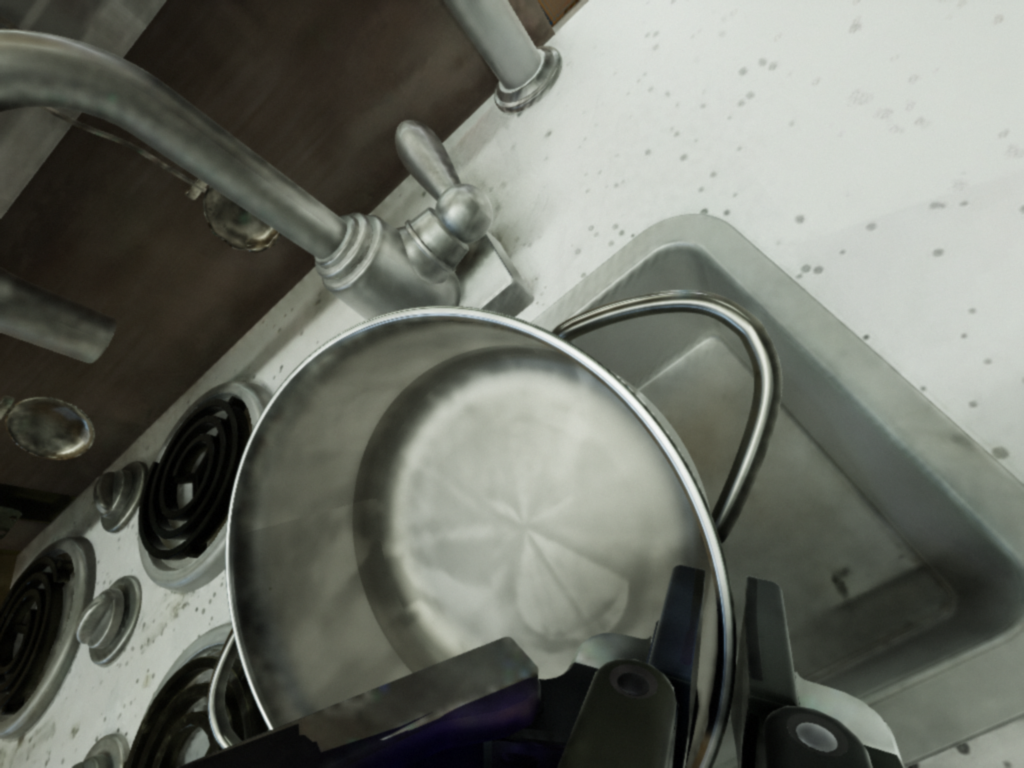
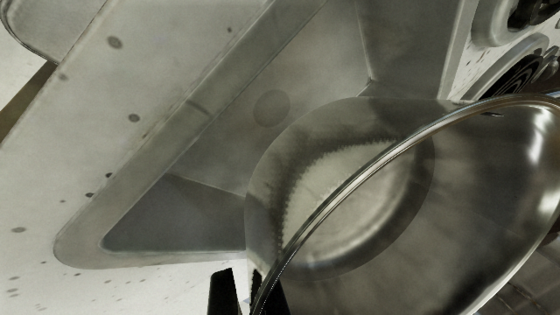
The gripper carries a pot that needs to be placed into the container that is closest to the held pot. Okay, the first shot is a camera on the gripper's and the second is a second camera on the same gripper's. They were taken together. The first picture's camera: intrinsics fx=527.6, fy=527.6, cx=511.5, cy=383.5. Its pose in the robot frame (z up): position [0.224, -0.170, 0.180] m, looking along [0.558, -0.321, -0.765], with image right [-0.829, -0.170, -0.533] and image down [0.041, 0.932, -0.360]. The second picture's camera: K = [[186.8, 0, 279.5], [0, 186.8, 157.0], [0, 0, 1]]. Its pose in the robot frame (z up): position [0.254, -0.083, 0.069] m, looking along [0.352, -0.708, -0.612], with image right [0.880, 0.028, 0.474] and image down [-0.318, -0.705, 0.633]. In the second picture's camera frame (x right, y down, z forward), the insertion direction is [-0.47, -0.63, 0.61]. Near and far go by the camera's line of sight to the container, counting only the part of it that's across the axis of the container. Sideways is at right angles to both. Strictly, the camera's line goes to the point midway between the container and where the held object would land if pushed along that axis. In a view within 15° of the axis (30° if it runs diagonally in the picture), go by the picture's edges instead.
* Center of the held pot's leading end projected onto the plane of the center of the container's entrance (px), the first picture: (562, 537)
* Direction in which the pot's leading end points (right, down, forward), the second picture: [-0.28, -0.39, 0.88]
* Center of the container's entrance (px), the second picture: (319, 157)
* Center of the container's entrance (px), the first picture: (546, 547)
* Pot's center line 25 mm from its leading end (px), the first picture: (494, 547)
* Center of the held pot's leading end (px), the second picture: (335, 191)
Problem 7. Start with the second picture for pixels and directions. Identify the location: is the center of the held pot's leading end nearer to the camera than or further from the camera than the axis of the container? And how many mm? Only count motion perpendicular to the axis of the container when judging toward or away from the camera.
0.1 mm further
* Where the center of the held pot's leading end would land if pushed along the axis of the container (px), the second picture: (311, 164)
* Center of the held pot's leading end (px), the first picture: (526, 526)
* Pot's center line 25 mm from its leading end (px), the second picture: (360, 217)
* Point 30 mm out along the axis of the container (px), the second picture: (348, 188)
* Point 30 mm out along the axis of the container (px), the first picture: (502, 536)
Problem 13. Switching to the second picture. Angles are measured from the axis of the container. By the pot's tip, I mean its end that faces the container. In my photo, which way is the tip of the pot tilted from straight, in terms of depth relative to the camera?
Away from the camera
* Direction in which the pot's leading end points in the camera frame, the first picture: [0.40, 0.00, 0.92]
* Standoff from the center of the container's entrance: 26.2 mm
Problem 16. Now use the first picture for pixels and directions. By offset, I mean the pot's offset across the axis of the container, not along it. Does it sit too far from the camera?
No.
